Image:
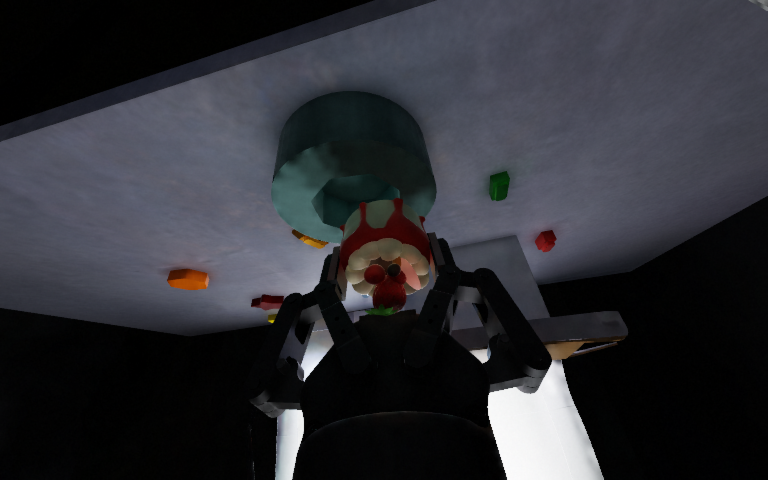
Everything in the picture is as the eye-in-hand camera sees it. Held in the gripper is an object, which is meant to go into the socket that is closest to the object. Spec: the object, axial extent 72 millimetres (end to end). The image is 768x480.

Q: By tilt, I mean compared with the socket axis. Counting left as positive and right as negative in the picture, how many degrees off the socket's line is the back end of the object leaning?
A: 2°

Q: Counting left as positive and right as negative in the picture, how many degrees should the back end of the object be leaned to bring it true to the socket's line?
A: -2°

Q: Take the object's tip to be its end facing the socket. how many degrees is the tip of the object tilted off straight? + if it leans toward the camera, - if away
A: -18°

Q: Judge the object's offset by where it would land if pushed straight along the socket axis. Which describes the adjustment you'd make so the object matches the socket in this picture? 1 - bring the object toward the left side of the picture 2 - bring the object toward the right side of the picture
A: 1

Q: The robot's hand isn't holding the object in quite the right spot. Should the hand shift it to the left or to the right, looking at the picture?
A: It should shift it to the left.

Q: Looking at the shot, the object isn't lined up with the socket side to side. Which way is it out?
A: Right

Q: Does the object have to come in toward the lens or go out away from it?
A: in
